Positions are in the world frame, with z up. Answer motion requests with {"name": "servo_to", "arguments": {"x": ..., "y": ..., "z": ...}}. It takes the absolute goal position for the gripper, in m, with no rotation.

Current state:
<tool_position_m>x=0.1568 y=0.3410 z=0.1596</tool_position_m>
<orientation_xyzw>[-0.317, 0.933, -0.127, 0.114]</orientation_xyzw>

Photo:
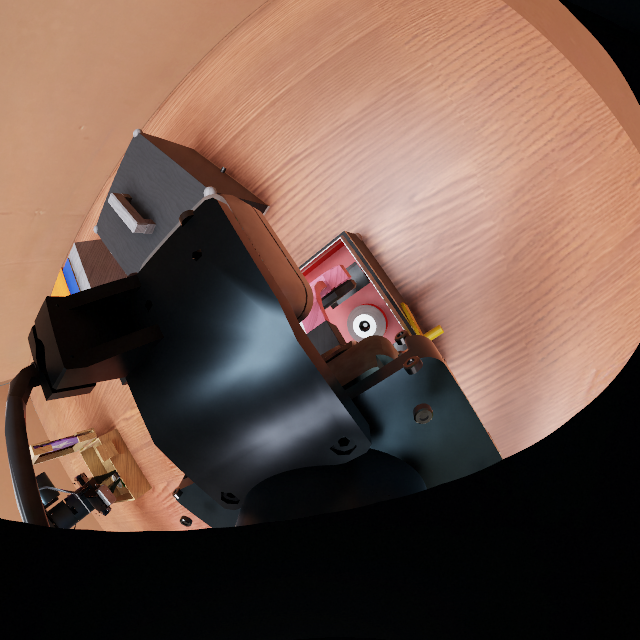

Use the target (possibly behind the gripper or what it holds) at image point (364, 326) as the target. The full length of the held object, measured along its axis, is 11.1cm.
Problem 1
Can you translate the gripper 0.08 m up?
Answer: {"name": "servo_to", "arguments": {"x": 0.1568, "y": 0.3410, "z": 0.2396}}
